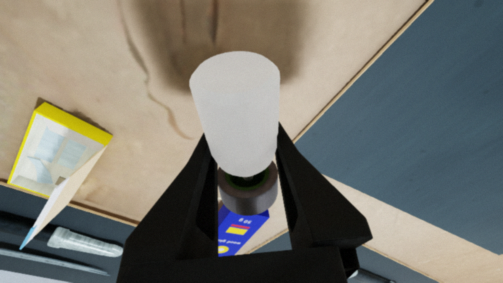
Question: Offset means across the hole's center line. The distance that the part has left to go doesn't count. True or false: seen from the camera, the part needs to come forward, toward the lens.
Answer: False
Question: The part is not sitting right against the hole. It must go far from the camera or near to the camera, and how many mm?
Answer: Far from the camera, by 4.1 mm.
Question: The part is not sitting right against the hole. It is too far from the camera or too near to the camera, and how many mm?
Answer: Too near to the camera, by 4.1 mm.
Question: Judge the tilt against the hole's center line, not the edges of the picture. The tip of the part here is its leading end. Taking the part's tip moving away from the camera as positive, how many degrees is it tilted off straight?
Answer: 7.3°
